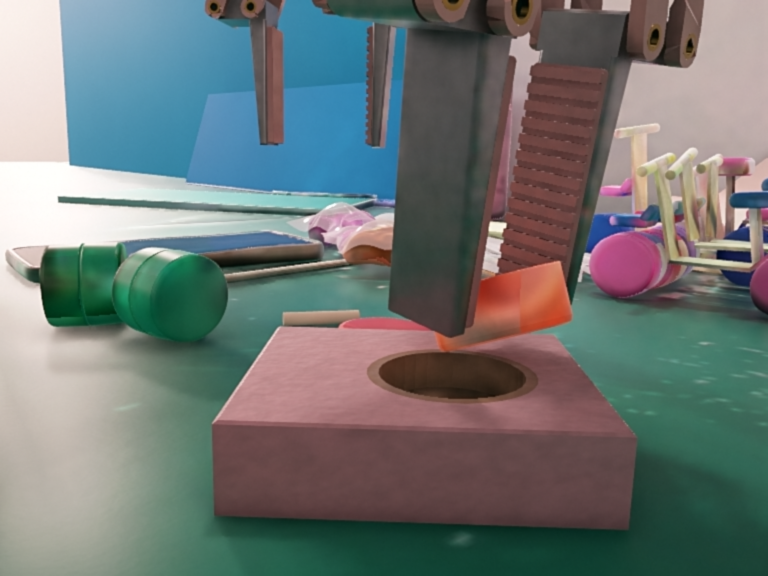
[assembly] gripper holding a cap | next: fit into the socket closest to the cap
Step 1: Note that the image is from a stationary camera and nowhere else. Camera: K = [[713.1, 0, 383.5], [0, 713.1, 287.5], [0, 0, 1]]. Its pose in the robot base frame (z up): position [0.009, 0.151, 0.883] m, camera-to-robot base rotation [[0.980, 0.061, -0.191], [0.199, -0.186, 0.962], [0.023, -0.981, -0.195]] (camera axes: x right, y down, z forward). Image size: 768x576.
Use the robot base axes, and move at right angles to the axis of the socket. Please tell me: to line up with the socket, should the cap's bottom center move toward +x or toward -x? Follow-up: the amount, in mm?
11.8 mm -x
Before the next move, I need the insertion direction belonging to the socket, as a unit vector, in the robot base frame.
[0.00, 0.00, -1.00]
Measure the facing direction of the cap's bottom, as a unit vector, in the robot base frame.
[0.30, -0.22, -0.93]
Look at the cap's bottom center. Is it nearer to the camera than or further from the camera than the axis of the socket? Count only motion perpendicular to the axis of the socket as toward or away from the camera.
Further
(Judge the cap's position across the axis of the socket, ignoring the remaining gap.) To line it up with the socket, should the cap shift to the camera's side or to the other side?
the camera's side
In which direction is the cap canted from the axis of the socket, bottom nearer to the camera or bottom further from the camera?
Nearer
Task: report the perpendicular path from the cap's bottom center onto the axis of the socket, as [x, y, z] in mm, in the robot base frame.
[-11.8, -8.8, 0.0]
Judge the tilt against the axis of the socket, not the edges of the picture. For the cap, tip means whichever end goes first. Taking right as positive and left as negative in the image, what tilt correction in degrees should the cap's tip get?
-17°
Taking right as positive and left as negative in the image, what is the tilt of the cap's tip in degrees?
17°
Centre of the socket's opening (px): [451, 373]
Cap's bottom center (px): [506, 337]
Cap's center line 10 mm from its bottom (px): [495, 296]
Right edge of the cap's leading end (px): [573, 321]
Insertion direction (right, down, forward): [-0.02, 0.98, 0.19]
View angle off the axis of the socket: 72°
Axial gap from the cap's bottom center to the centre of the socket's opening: 7.1 mm
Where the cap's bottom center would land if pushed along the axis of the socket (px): [504, 366]
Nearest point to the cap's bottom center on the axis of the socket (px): [452, 343]
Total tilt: 22°
